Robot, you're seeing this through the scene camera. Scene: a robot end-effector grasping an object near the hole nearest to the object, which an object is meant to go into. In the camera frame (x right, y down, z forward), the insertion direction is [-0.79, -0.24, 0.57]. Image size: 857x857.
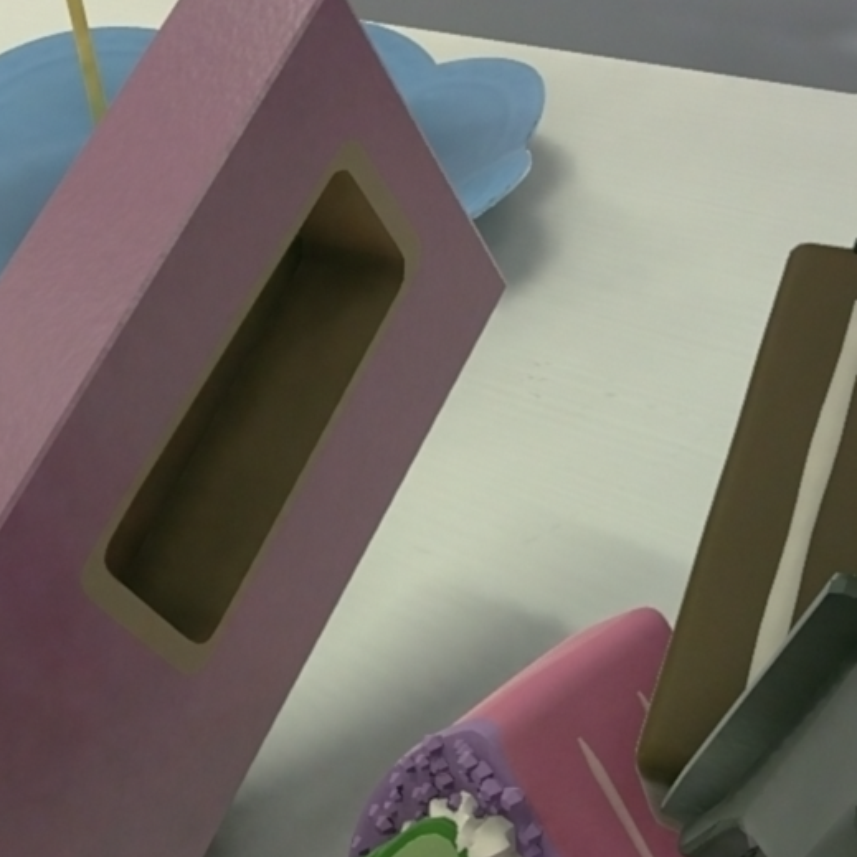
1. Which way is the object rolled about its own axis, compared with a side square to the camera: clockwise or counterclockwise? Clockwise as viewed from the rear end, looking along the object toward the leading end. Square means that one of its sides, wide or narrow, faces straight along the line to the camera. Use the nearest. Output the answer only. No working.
Clockwise

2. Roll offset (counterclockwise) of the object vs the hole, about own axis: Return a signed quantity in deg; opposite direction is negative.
1

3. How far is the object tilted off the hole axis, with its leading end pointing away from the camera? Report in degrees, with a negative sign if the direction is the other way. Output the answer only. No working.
-10

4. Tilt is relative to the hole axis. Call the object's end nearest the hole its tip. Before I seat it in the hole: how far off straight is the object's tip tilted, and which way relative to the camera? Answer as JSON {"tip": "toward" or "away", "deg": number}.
{"tip": "toward", "deg": 10}

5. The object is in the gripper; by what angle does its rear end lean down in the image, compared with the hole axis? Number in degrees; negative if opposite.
-3

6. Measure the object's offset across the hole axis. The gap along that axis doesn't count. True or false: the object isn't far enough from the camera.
True

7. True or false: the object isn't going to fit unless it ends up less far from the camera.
False
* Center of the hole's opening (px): (269, 403)
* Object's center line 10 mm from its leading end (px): (807, 547)
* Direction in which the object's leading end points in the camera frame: [-0.88, -0.22, 0.42]
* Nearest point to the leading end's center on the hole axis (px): (732, 533)
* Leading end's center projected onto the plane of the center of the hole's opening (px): (249, 396)
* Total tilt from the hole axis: 10°
